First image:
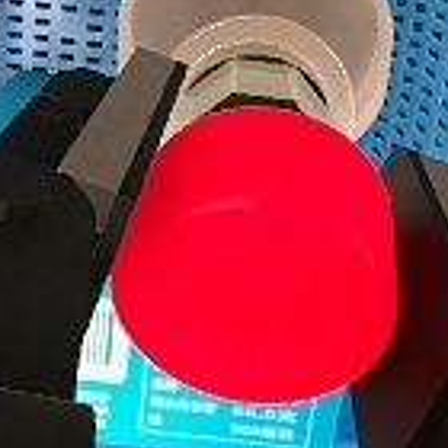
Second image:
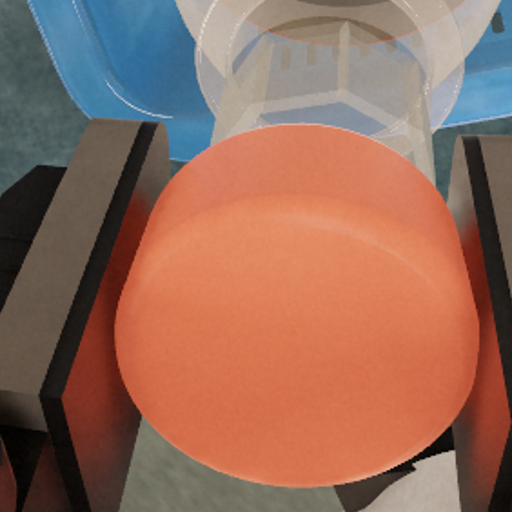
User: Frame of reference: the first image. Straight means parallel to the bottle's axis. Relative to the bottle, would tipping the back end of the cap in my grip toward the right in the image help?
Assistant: Yes
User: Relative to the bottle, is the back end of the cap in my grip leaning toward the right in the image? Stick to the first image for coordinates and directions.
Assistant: No
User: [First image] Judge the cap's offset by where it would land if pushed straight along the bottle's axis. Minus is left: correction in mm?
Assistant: -1.4 mm
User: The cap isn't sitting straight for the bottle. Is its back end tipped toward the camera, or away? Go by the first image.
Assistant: Away
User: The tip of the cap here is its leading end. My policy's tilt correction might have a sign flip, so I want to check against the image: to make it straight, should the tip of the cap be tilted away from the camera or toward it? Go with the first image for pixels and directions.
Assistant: The tip should be tilted away from the camera.
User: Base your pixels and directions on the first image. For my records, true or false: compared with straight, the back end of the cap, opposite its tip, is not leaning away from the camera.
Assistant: False
